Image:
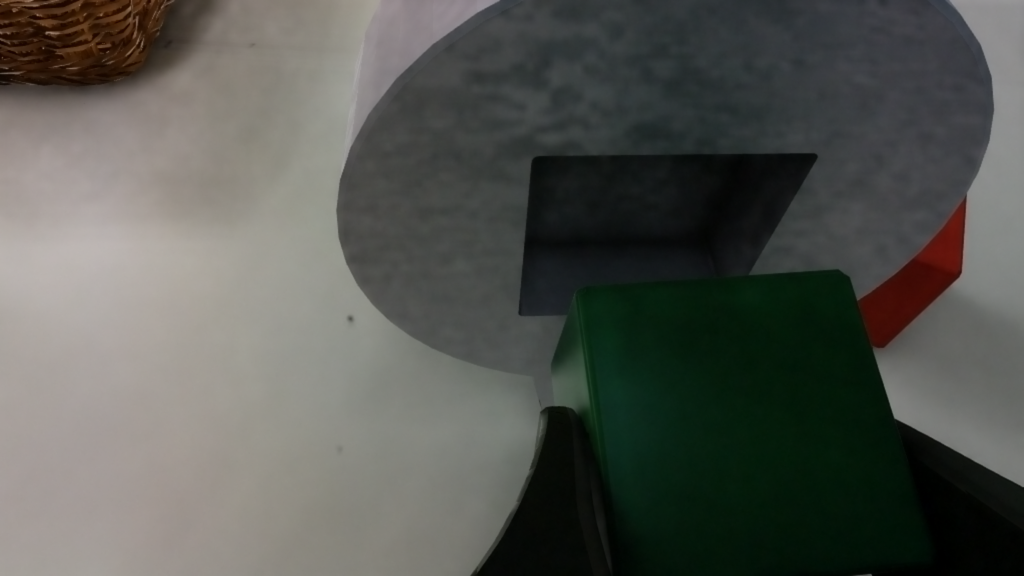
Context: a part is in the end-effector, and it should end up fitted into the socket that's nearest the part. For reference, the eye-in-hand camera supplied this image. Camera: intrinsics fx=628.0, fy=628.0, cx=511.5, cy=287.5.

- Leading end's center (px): [675, 322]
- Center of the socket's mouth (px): [646, 247]
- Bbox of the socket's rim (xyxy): [518, 153, 820, 316]
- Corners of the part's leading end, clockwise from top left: [575, 284], [849, 265], [744, 348], [549, 362]
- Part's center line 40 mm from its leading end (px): [714, 522]
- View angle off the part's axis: 73°
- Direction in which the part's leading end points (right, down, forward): [-0.09, -0.92, 0.38]
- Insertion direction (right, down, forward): [-0.06, -0.82, 0.57]
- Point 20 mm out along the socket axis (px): [664, 327]
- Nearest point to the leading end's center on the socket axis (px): [658, 299]
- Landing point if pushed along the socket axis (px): [663, 270]
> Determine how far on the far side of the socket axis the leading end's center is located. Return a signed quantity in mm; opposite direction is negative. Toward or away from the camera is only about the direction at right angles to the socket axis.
10
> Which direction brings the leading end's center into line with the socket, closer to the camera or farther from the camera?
Closer
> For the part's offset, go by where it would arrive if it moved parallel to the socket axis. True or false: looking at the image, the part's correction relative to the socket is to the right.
False
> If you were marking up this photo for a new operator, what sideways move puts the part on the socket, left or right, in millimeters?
Left, 2 mm
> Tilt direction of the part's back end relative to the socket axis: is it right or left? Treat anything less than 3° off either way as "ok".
ok
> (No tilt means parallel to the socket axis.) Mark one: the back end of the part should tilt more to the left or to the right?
right
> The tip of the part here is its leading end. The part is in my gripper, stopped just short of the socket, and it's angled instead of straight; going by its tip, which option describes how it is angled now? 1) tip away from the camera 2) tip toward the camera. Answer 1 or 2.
2
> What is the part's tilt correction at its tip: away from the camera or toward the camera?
The tip needs 12° away from the camera.
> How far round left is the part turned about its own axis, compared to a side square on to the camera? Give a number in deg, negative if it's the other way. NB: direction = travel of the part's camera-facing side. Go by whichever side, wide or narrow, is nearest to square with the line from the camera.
-19
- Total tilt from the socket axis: 12°
